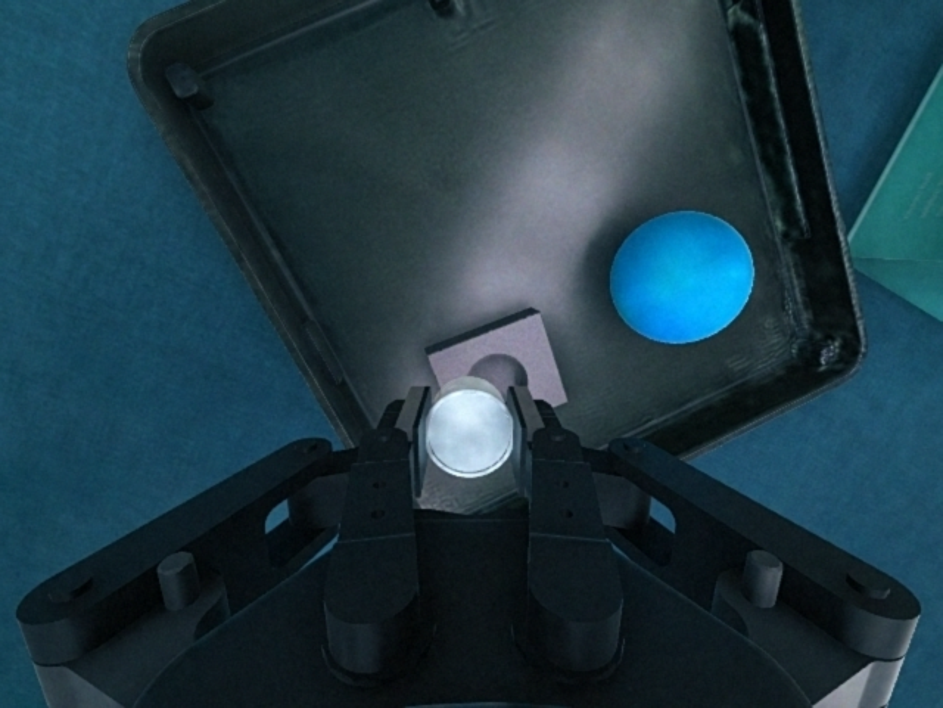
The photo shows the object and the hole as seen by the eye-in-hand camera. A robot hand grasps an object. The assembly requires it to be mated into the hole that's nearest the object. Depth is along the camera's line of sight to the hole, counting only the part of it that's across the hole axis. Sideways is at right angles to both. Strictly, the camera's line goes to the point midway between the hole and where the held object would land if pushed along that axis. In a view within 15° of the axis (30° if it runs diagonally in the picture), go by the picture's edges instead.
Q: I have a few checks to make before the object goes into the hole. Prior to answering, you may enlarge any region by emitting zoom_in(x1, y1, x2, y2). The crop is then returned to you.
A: zoom_in(320, 290, 610, 580)
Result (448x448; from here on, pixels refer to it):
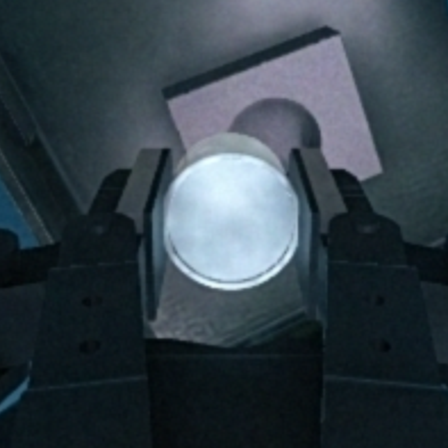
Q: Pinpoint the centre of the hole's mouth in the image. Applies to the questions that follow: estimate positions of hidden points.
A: (273, 146)
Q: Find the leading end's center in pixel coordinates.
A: (229, 187)
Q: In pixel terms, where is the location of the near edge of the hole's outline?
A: (249, 105)
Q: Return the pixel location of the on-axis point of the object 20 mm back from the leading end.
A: (230, 216)
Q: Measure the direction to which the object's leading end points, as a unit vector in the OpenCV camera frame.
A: [-0.02, -0.18, 0.98]
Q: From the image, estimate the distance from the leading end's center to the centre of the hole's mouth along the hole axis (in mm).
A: 65.3 mm
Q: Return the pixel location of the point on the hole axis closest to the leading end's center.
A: (329, 221)
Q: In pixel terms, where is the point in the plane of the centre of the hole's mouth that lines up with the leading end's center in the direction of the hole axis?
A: (200, 120)
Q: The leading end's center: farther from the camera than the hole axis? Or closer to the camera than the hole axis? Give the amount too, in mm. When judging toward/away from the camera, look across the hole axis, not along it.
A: closer, 21.7 mm
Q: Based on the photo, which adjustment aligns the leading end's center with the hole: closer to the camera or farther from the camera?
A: farther
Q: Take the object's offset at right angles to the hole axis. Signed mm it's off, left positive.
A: 16.9 mm
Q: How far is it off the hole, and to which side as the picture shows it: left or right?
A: 16.9 mm to the left
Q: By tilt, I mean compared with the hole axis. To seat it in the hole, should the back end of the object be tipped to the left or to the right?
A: right
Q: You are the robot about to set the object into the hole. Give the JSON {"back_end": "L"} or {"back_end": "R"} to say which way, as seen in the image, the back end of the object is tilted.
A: {"back_end": "L"}
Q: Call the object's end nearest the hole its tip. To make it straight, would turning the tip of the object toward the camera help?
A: Yes
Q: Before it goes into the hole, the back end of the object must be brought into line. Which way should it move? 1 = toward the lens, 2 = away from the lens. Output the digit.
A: 2
